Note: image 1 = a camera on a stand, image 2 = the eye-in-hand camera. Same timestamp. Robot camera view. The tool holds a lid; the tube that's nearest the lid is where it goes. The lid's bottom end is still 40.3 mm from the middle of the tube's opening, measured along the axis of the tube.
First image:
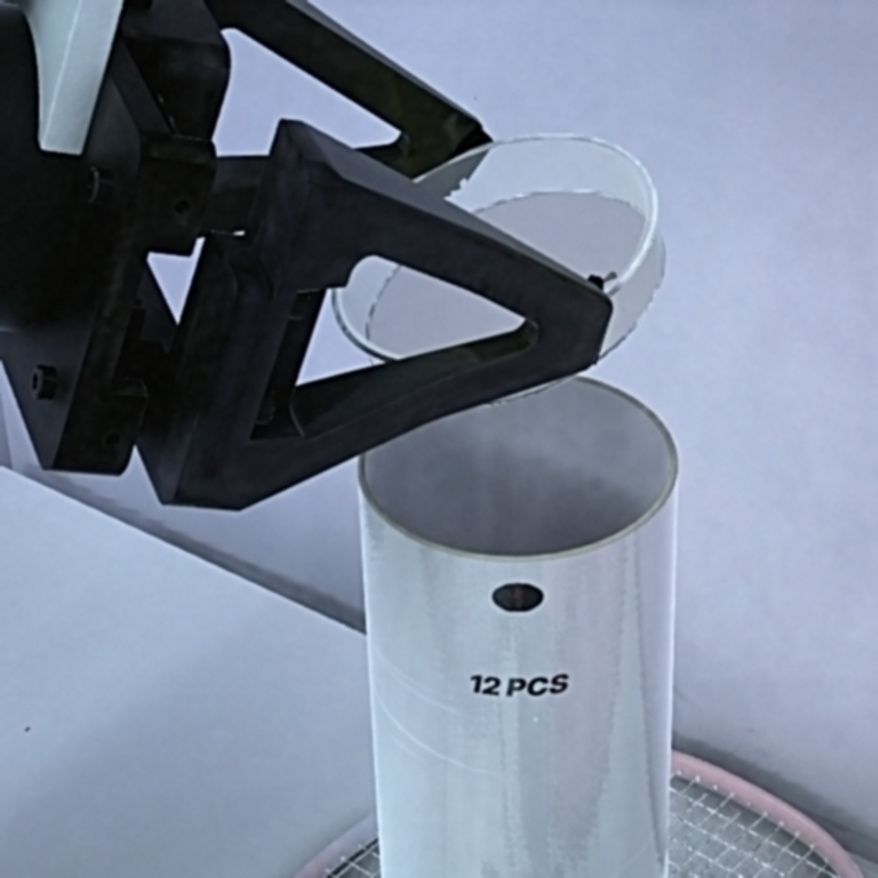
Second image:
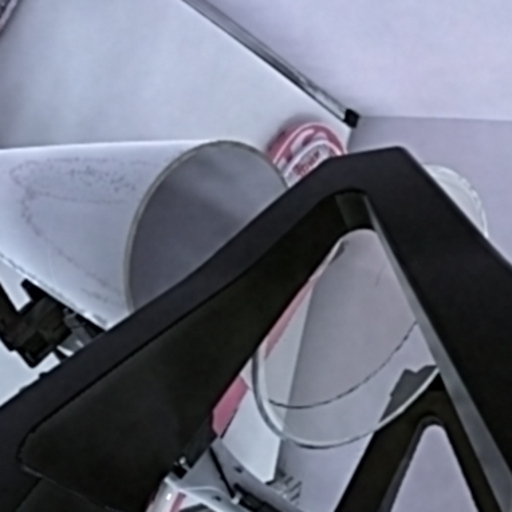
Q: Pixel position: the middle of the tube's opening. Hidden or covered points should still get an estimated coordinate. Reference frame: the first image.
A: (517, 459)

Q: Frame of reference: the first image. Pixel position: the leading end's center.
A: (514, 295)

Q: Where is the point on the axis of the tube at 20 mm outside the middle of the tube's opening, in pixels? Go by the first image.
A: (515, 378)

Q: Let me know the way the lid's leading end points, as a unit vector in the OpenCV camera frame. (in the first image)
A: [0.34, 0.70, 0.63]

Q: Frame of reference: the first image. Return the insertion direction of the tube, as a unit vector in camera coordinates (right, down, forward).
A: [0.03, 0.81, 0.59]

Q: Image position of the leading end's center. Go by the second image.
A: (351, 293)

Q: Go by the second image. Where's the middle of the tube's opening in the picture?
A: (226, 260)

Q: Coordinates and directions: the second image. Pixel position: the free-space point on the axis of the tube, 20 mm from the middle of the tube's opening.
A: (281, 274)

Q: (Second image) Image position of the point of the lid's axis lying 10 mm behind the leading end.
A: (382, 314)

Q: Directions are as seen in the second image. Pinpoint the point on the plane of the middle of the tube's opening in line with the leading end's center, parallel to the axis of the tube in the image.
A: (227, 263)

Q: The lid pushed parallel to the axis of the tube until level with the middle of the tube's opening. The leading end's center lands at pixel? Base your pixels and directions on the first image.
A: (517, 462)

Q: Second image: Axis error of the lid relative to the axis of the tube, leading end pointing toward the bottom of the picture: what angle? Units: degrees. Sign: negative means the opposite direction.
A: -16

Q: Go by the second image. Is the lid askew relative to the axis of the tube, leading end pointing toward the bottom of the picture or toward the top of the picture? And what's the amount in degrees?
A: 16 deg up

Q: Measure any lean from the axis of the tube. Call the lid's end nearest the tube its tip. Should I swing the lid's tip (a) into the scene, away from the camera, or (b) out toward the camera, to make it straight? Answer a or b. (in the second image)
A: b

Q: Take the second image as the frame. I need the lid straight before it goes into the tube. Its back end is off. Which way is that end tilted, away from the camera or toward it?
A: Toward the camera.
